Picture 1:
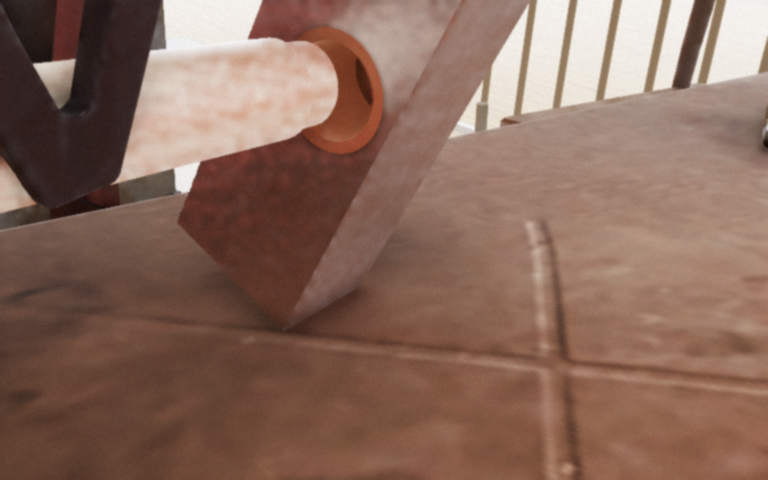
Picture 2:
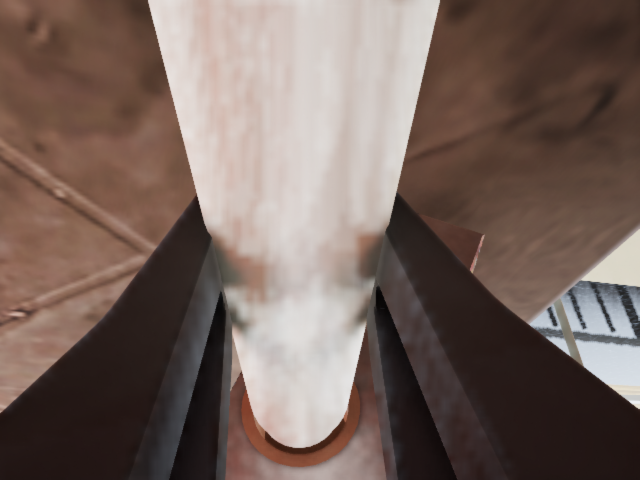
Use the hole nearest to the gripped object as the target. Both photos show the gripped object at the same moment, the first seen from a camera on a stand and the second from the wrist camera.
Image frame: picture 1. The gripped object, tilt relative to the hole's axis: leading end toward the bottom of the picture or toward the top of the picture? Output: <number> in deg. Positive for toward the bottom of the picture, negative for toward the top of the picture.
3.7
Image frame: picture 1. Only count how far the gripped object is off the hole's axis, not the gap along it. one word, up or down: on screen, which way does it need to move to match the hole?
down
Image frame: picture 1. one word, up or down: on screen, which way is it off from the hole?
up
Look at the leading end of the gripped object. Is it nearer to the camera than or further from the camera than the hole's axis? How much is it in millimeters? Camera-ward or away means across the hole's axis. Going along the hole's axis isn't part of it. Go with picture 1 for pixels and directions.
nearer, 1.2 mm
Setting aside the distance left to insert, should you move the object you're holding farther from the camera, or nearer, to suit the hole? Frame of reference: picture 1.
Farther
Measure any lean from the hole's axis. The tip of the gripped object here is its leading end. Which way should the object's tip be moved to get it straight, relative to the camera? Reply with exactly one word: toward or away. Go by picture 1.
away
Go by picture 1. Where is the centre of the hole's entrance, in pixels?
(331, 91)
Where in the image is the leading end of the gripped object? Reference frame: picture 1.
(308, 83)
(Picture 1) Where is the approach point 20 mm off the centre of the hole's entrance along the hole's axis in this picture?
(274, 109)
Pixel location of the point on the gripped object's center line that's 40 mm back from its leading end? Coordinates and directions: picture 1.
(166, 109)
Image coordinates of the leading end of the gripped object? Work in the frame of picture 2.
(299, 407)
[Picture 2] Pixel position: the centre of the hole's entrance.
(300, 405)
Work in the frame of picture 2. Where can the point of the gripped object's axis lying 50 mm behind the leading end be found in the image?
(298, 314)
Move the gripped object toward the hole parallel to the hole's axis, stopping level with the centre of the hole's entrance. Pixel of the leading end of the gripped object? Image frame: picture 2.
(301, 419)
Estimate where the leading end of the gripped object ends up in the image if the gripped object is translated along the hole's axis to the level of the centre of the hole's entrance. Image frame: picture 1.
(330, 76)
